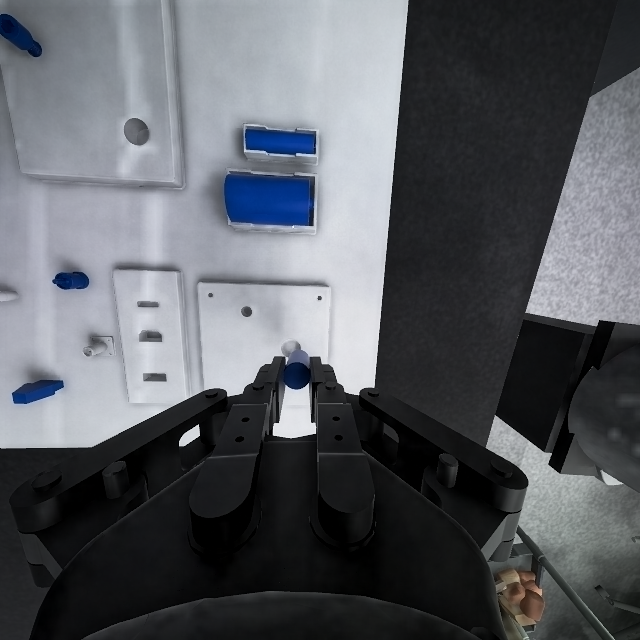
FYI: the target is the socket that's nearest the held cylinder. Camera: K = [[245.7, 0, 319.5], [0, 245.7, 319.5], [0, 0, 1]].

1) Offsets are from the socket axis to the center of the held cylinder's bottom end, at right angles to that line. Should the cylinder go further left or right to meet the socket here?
left
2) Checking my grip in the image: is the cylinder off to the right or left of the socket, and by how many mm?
Right, 7.6 mm
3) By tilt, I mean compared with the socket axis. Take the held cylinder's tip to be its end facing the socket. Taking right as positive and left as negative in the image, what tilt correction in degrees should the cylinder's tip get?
-2°
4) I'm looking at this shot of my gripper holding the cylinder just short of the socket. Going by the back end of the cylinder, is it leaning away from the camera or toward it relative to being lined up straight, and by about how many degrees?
Toward the camera, 10°
